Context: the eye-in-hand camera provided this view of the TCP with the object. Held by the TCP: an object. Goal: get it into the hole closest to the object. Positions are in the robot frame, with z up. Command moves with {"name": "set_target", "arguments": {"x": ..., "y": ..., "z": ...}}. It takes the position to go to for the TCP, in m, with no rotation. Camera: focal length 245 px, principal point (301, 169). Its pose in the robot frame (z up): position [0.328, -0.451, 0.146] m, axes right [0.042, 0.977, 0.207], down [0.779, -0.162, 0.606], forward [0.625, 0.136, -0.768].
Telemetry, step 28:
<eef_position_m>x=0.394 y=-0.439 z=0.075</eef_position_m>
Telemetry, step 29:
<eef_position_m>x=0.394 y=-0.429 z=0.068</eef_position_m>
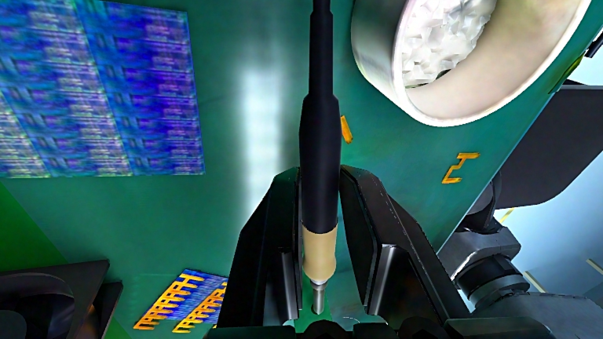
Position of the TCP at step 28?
x=0.394 y=-0.439 z=0.075
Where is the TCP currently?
x=0.394 y=-0.429 z=0.068
